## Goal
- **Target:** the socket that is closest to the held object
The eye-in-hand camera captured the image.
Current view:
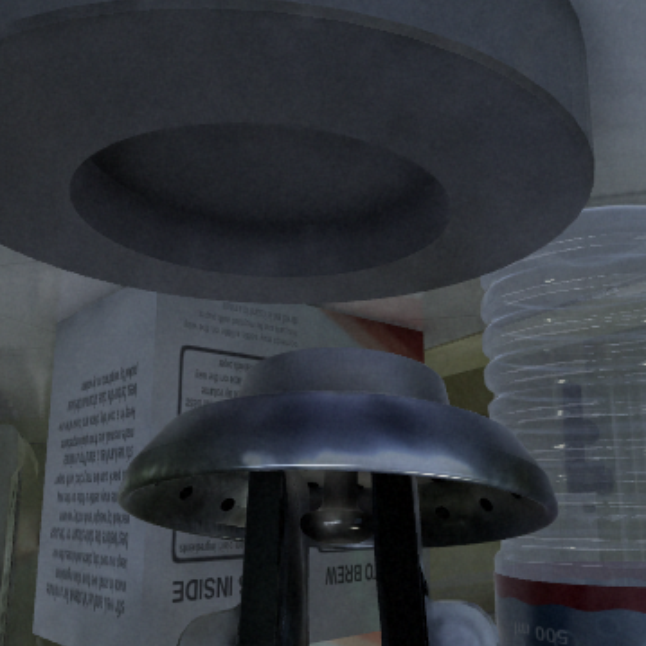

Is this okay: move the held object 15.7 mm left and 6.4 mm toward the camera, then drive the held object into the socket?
Not yet. Tilt the held object's tail end 2.7° right and 11.3° away from the camera, pivoting on its leading end. Then make that move, and slide it straight in.

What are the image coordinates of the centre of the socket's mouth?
(267, 219)

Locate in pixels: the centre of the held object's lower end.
(344, 386)

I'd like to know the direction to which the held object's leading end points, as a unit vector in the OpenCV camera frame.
[0.02, -0.92, 0.39]

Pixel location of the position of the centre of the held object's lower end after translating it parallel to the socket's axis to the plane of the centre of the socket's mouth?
(344, 234)
